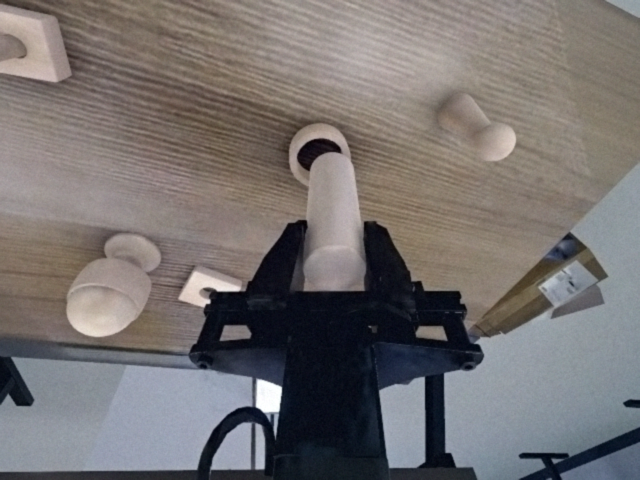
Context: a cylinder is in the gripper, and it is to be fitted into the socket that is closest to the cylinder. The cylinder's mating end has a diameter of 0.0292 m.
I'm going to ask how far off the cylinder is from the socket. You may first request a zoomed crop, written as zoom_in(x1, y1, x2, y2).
zoom_in(240, 90, 460, 310)
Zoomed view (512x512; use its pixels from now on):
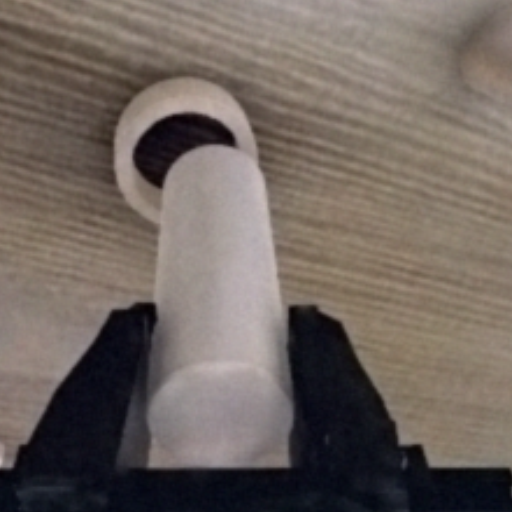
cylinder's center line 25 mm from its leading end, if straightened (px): x=224, y=237
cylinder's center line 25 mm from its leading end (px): x=215, y=239
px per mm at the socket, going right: 3.5
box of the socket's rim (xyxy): [131, 113, 242, 216]
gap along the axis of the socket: 3.7 mm
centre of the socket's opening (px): x=186, y=167
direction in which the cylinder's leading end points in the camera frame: [0.02, -0.66, 0.76]
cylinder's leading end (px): x=214, y=192

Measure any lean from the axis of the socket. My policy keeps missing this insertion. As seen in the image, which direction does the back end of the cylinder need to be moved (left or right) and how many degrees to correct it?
Right, 6 degrees

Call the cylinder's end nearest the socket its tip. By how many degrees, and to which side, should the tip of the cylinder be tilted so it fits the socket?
6° to the left

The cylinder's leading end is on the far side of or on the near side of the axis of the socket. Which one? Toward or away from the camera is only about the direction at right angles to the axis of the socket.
far side

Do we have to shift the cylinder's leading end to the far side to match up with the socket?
no
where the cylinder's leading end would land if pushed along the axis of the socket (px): x=212, y=186
